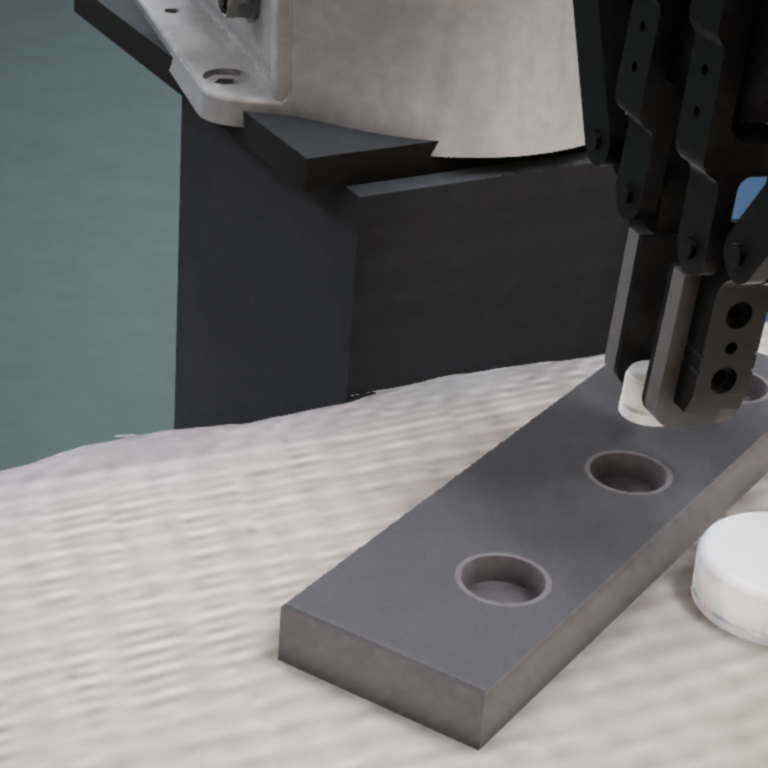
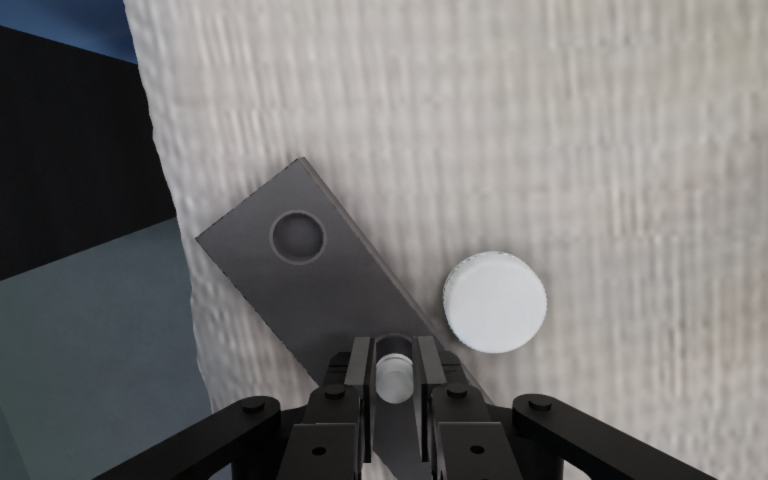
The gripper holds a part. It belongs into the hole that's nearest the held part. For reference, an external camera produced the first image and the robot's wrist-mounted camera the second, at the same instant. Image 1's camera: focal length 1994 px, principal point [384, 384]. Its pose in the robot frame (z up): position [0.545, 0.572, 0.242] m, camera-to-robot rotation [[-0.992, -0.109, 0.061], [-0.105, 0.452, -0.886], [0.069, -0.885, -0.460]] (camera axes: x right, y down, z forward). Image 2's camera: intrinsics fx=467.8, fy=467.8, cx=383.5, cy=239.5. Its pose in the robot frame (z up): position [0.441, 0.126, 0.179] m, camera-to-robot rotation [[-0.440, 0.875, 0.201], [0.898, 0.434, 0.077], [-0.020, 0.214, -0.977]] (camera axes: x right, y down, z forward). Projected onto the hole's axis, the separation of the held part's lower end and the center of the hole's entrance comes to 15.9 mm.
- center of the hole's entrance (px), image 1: [628, 472]
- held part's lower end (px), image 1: [648, 412]
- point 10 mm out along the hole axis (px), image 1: [633, 434]
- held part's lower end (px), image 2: [395, 371]
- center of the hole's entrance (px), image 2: [393, 358]
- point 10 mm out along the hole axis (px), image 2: [393, 370]
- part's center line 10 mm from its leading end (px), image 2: [395, 387]
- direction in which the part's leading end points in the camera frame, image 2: [0.02, -0.22, 0.97]
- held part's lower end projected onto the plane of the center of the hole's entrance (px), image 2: [394, 351]
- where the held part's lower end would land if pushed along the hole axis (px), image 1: [639, 471]

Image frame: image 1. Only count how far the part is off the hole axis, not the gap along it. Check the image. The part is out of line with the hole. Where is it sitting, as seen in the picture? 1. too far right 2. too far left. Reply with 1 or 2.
1

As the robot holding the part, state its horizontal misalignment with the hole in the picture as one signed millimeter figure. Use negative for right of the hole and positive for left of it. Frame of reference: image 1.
-2.6 mm

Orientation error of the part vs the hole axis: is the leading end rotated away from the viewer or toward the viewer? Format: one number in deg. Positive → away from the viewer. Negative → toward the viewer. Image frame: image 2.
0
